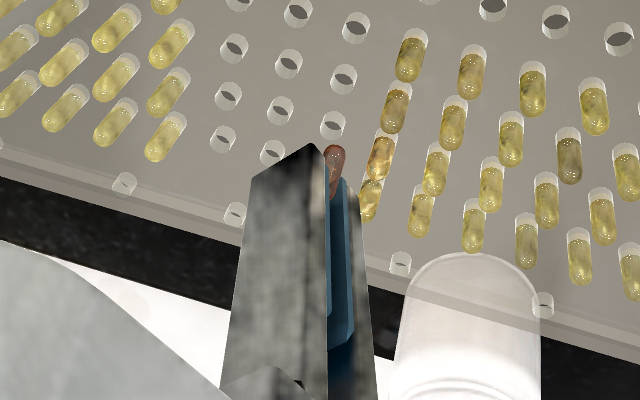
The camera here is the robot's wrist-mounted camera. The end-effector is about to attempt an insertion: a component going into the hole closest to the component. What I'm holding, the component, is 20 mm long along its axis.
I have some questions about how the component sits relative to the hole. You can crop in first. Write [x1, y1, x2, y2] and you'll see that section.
[290, 90, 410, 210]
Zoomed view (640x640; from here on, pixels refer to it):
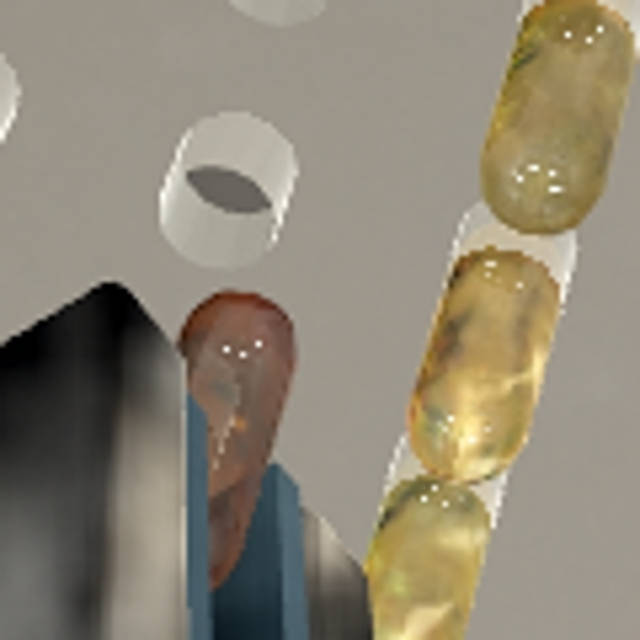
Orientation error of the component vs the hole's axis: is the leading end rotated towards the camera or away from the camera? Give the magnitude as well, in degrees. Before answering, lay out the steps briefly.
If it were straight, the component would be seen about 36° from end-on
It's seen about 44° from end-on
Its back end leans 44 - 36 = 8° away from the camera, so its leading end points towards the camera
Answer: Towards, 8 deg
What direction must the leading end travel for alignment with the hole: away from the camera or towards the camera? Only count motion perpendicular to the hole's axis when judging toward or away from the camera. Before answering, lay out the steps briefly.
Leading end at [250, 309], hole at [217, 218]
Gap along the axis ≈ 10.9 mm
Pushed straight in, it lands at [291, 193]
Its miss has a component of 49.0 px towards the camera
Scale that way ≈ 15.97 px/mm
Offset = 49.0 / 15.97 = 3.1 mm
Answer: Away
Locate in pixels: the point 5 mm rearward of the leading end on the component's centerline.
[228, 377]
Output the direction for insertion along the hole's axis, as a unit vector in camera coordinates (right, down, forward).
[0.22, -0.60, 0.77]
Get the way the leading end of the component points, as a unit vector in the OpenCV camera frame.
[0.22, -0.72, 0.66]
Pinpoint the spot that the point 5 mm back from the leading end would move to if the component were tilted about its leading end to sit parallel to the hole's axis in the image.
[229, 365]
